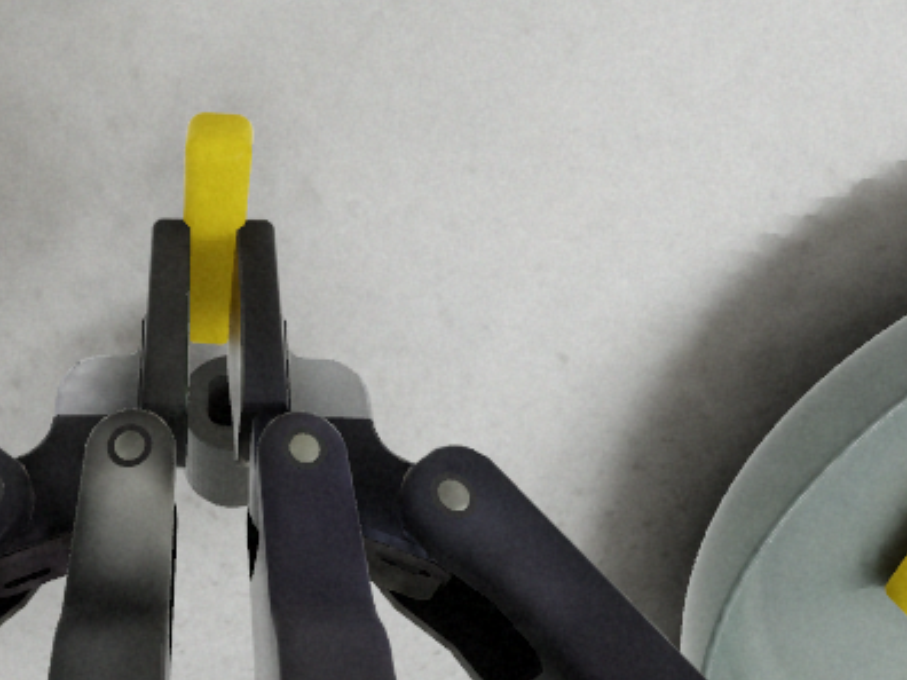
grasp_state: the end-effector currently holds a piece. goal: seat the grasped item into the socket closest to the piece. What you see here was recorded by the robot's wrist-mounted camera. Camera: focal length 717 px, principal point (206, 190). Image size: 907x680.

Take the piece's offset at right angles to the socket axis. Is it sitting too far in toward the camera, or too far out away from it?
Too far in toward the camera
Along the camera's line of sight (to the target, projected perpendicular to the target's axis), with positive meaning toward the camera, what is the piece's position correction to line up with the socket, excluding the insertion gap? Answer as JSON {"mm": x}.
{"mm": -1.3}
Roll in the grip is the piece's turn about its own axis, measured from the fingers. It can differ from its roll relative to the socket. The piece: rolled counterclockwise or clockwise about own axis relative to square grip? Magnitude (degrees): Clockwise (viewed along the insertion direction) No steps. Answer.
4 degrees clockwise
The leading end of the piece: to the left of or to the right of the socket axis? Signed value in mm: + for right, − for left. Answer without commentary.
-6.8
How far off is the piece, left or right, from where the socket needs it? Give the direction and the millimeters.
6.8 mm left
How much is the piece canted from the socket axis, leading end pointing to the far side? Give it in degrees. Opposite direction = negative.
1
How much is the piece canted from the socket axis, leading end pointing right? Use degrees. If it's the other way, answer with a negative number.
-1
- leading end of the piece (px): (208, 327)
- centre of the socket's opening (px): (235, 400)
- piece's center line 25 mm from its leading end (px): (213, 244)
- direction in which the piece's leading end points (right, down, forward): [-0.03, 0.74, 0.67]
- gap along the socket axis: 28.6 mm
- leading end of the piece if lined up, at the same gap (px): (240, 324)
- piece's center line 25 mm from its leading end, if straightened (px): (210, 243)
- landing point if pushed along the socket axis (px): (206, 403)
